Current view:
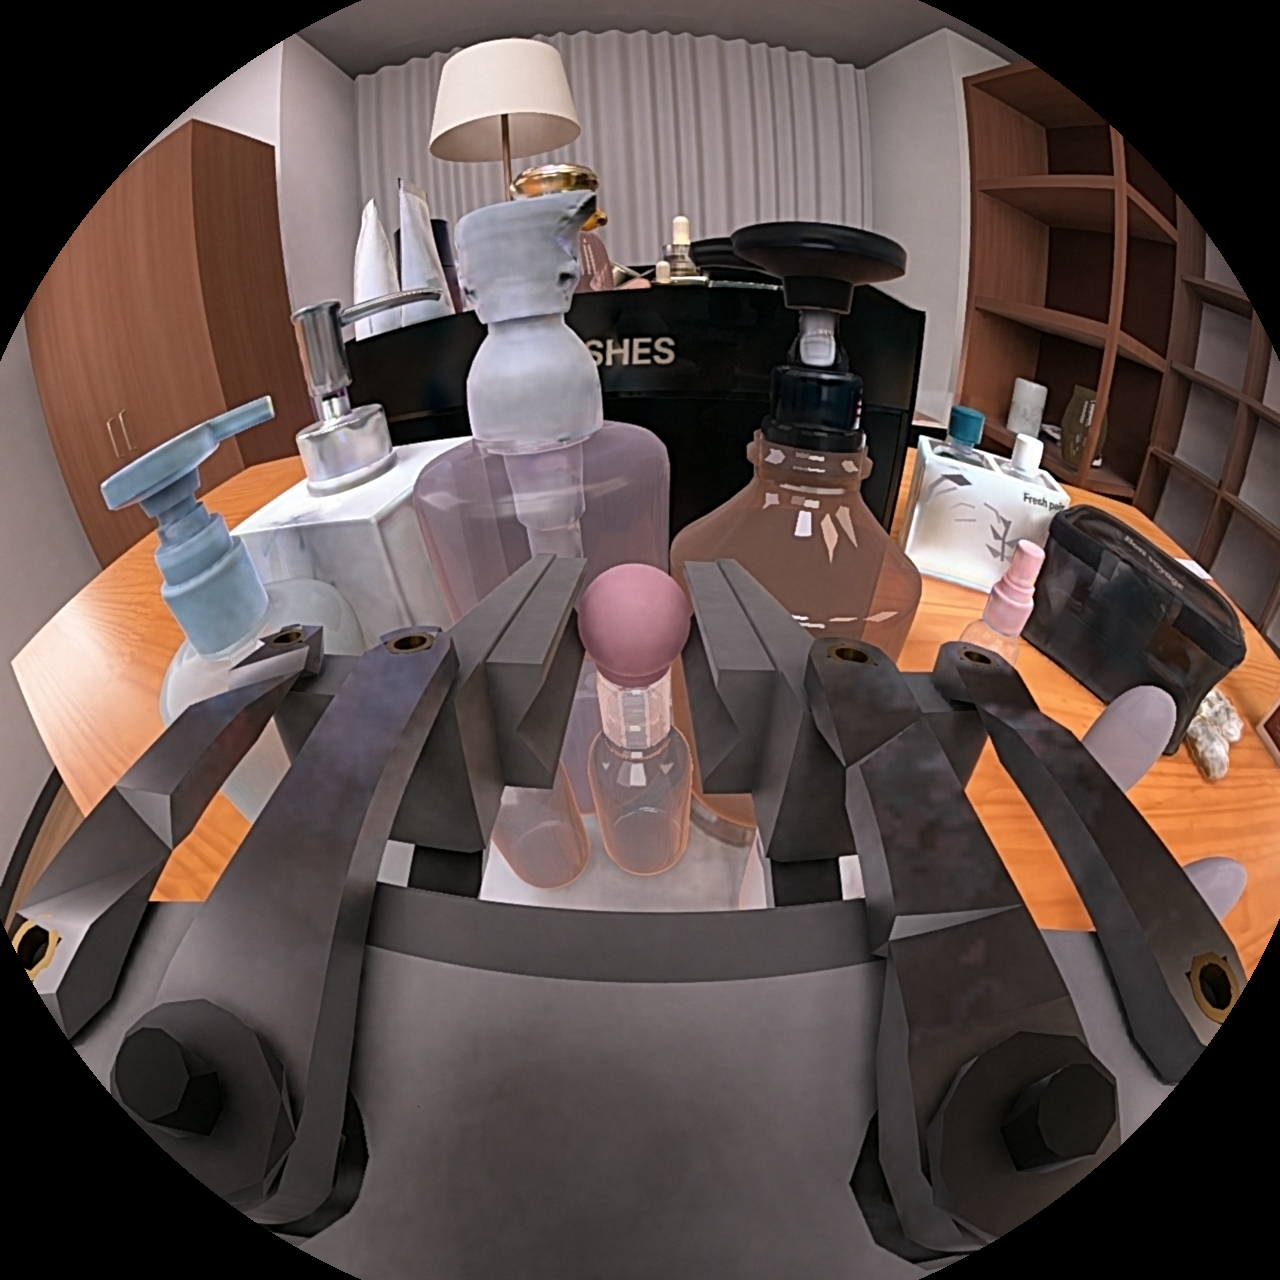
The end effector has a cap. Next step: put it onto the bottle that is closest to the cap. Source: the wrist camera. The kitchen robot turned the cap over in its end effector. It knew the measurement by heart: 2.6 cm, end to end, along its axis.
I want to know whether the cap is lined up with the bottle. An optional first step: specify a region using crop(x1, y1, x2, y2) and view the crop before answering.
crop(540, 530, 760, 750)
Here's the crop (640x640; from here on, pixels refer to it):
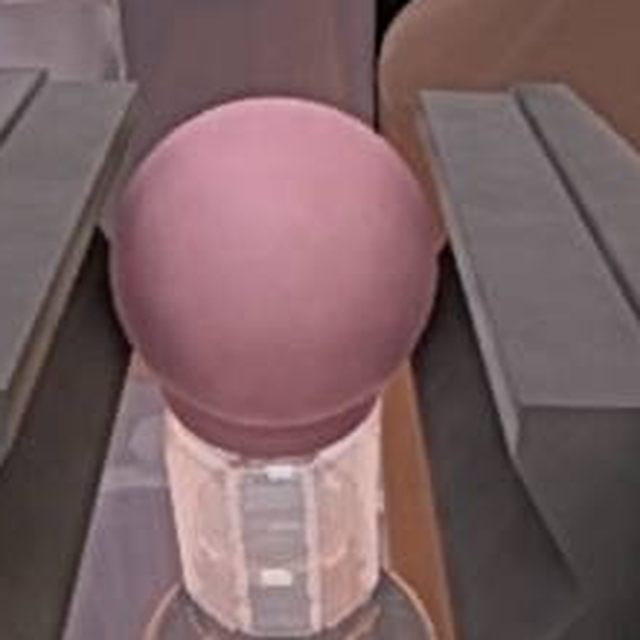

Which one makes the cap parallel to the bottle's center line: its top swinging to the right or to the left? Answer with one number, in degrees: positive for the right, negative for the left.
-4

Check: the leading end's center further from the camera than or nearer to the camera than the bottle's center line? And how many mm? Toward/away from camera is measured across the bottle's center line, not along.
Further, 2.3 mm

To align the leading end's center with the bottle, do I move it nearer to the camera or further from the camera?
Nearer

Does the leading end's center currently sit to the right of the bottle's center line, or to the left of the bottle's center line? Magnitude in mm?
Right, 0.2 mm

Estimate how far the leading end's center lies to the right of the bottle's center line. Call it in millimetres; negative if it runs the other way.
0.2

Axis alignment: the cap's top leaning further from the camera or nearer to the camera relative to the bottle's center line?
Nearer

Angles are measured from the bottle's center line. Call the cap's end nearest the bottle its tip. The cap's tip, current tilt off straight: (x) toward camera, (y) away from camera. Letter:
y
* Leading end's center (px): [270, 367]
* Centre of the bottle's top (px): [270, 403]
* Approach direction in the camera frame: [0.04, 0.77, 0.63]
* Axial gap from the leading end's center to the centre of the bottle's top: 2.0 mm
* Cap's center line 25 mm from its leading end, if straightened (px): [252, 112]
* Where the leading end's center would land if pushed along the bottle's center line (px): [272, 385]
